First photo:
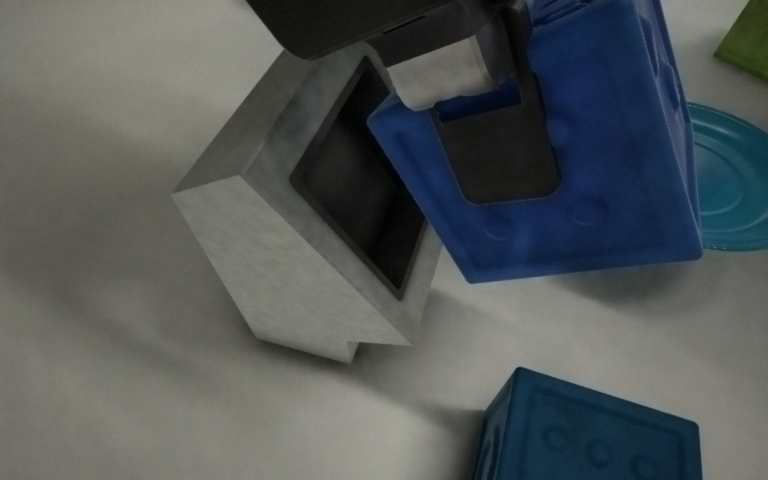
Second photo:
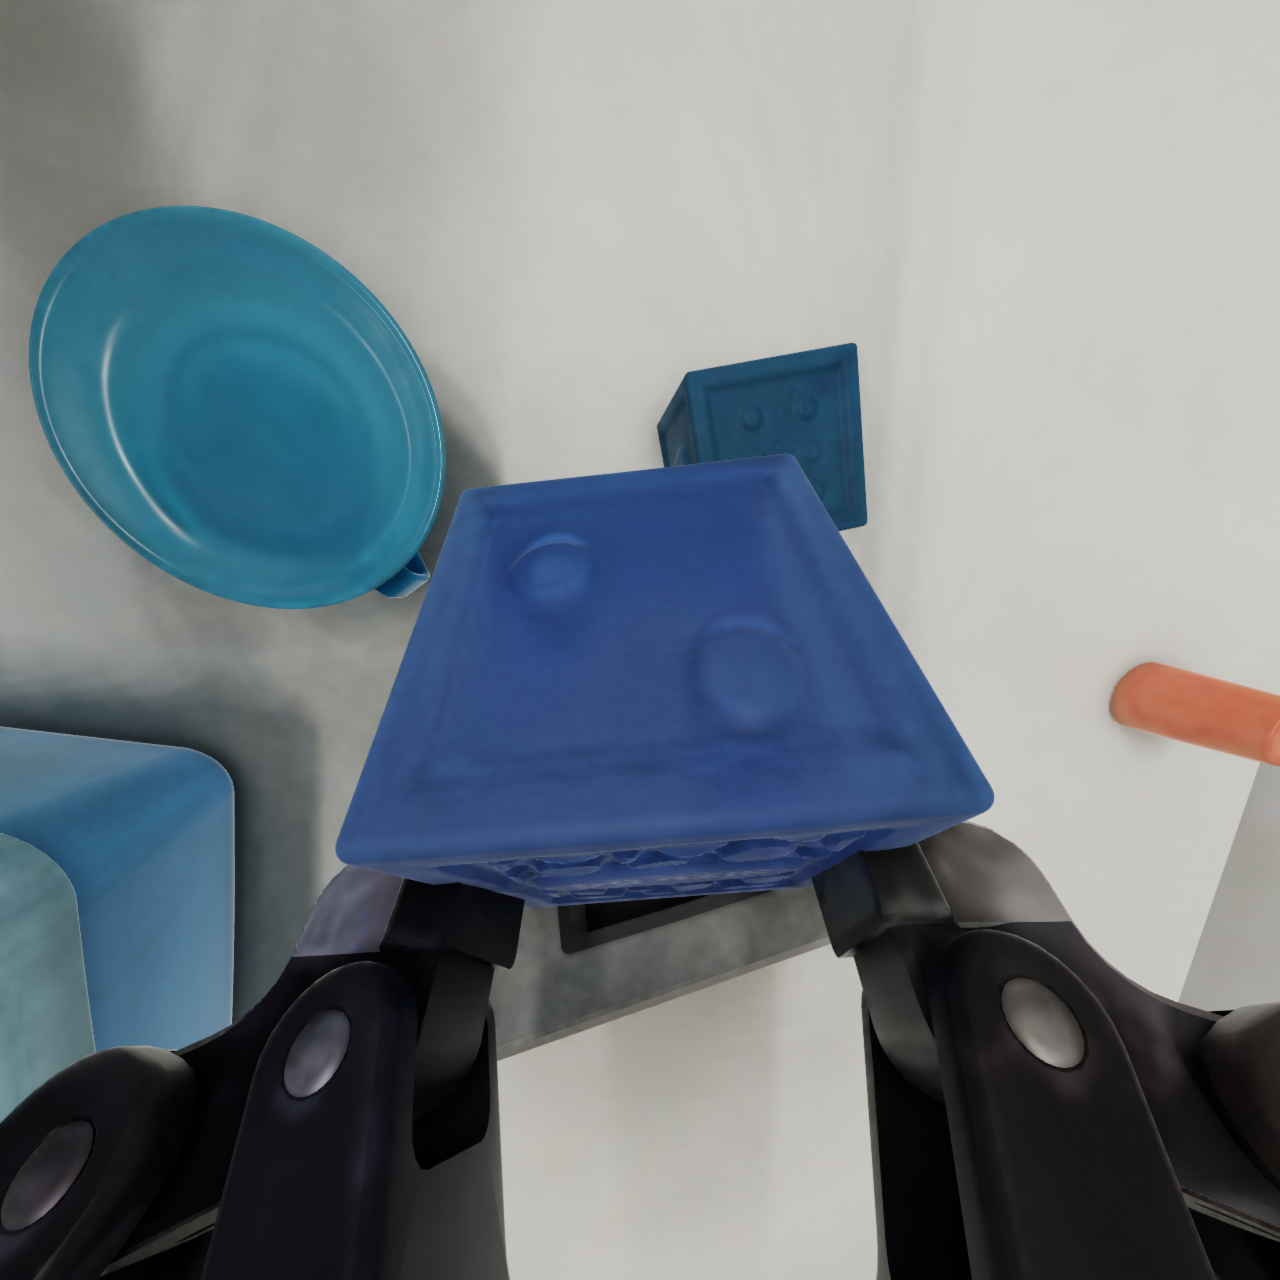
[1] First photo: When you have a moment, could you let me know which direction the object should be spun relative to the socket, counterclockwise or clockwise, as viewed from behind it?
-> Counterclockwise

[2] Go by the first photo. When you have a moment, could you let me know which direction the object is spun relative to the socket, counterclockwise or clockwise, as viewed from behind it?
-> Clockwise

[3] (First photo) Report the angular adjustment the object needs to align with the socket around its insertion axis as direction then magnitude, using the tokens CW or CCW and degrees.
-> CCW 11

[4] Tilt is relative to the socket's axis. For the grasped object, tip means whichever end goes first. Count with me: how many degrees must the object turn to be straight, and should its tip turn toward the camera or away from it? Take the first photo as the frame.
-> 3 degrees, toward the camera.

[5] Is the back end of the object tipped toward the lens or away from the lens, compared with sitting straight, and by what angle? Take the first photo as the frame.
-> Toward the lens, 3°

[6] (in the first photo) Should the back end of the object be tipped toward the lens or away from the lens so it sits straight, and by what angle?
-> Away from the lens, 3°

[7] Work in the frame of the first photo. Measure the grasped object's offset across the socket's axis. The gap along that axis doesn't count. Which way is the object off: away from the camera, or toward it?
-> toward

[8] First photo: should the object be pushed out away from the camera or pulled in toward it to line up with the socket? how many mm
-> pushed out away from the camera, 4.4 mm

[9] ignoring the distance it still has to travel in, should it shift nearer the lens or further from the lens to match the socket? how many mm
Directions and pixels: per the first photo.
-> further from the lens, 4.4 mm

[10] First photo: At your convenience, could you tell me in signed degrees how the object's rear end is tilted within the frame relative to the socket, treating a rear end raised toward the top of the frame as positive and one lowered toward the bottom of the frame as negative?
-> +5°

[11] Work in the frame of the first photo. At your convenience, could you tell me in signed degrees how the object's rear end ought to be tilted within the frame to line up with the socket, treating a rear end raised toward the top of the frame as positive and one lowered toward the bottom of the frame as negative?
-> -5°

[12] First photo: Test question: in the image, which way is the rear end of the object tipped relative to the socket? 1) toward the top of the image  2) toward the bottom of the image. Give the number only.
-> 1

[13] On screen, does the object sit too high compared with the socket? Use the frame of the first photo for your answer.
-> Yes

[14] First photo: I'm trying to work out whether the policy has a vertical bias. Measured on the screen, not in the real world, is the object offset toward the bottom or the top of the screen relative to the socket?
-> Top
